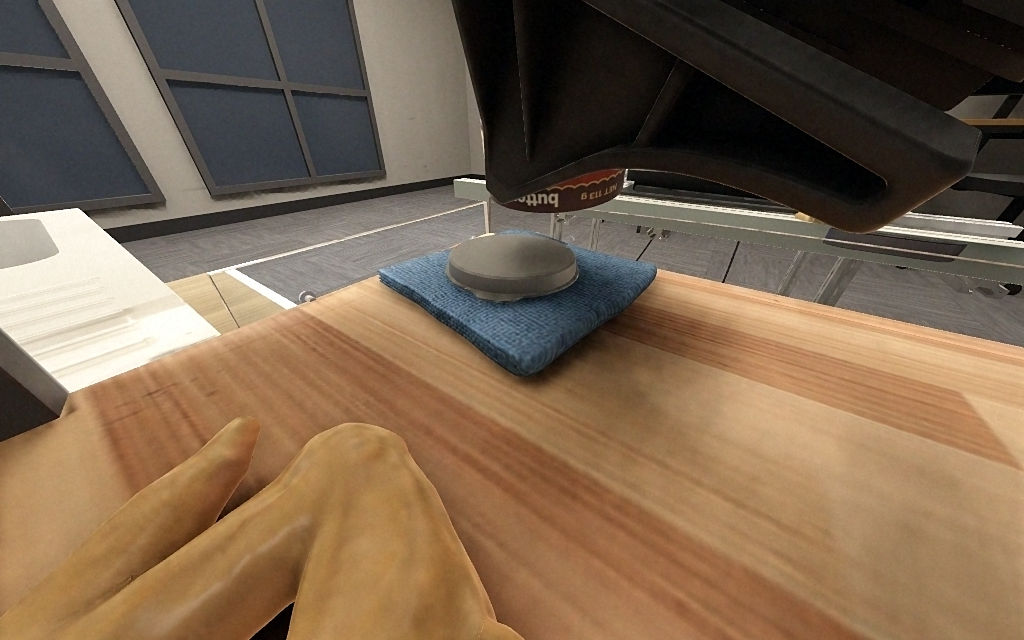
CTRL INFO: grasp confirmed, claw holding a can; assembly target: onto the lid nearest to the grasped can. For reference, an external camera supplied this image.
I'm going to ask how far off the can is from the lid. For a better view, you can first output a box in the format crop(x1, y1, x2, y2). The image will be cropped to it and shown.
crop(390, 80, 740, 430)
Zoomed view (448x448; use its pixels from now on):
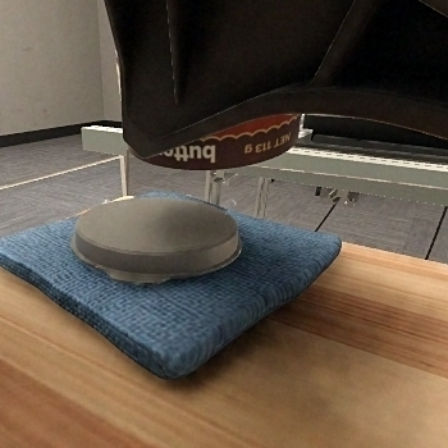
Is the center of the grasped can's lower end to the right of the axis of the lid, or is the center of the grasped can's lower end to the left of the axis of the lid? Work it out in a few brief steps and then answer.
Lower end at (210, 135), lid at (156, 219)
Gap along the axis ≈ 27.8 mm
Pushed straight on, it lands at (204, 205)
Its miss has a component of 47.4 px to the right
Scale that way ≈ 2.47 px/mm
Offset = 47.4 / 2.47 = 19.2 mm
Answer: right
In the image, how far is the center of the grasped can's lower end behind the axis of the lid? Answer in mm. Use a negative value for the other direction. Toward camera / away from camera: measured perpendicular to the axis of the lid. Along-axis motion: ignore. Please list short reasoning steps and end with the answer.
Lower end at (210, 135), lid at (156, 219)
Gap along the axis ≈ 27.8 mm
Pushed straight on, it lands at (204, 205)
Its miss has a component of 15.7 px away from the viewer
Scale that way ≈ 0.8 px/mm
Offset = 15.7 / 0.8 = 19.6 mm
Answer: 19.6
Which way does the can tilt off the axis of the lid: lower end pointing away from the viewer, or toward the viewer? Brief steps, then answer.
If it were straight, the can would be seen about 82° from end-on
It's seen about 71° from end-on
Its back end leans 82 - 71 = 11° toward the viewer, so its lower end points away from the viewer
Answer: away
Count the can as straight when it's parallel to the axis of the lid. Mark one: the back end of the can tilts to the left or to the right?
left
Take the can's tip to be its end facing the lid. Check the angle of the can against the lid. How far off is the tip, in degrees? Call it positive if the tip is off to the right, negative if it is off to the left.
+5°
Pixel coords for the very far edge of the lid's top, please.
(161, 196)
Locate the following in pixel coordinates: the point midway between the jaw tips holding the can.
(205, 121)
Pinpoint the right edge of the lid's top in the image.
(239, 222)
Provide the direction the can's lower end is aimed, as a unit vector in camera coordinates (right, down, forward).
[0.08, 0.74, 0.67]
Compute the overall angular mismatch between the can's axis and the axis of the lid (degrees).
11
